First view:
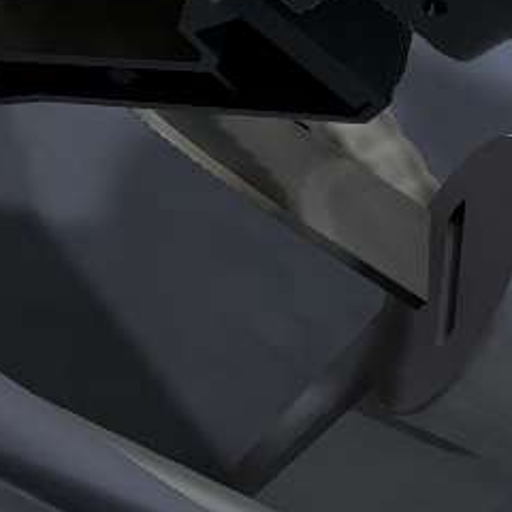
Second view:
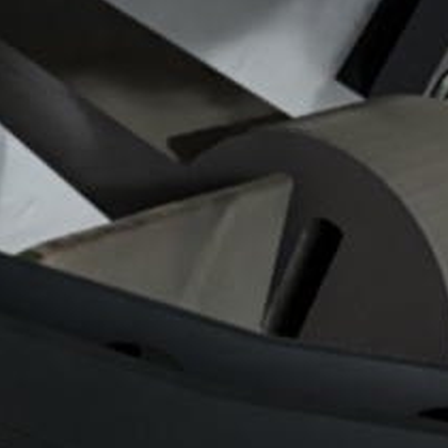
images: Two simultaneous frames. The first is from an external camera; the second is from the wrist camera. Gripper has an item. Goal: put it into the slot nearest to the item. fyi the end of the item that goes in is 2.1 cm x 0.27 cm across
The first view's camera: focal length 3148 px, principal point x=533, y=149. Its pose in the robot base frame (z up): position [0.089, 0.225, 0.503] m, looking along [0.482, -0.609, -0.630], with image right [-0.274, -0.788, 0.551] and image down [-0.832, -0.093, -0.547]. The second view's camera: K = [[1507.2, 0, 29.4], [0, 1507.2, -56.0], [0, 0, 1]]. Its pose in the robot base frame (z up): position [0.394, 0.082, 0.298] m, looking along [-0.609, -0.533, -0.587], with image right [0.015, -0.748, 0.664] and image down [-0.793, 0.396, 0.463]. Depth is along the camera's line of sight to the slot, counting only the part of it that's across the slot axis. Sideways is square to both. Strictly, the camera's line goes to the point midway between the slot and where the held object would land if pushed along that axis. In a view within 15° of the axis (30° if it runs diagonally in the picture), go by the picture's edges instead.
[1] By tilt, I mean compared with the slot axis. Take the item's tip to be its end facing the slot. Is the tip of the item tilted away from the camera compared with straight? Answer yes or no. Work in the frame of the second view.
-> yes
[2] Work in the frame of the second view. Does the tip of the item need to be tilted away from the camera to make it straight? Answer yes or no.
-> no
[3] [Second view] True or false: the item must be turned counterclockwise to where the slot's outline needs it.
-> False
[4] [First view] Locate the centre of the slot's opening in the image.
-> x=451, y=272
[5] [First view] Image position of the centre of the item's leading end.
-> x=427, y=262
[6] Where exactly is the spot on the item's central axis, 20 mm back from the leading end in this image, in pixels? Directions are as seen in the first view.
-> x=296, y=187
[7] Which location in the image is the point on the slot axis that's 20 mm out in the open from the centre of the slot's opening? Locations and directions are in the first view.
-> x=313, y=207
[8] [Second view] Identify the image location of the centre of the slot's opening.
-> x=289, y=309
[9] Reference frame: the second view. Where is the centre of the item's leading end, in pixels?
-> x=267, y=266
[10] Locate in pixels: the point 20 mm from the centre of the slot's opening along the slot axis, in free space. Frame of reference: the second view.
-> x=172, y=357
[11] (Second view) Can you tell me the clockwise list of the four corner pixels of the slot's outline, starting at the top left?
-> x=313, y=208, x=345, y=232, x=266, y=406, x=236, y=381
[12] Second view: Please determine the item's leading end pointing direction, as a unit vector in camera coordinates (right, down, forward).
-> [0.63, -0.04, 0.78]
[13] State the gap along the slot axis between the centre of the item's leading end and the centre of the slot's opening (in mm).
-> 1.5
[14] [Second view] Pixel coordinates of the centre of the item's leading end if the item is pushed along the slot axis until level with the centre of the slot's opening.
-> x=275, y=263
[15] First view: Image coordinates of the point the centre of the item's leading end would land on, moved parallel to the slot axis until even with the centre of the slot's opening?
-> x=437, y=266
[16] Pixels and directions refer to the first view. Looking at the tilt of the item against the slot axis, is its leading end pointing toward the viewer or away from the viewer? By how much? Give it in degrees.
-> 1 deg away
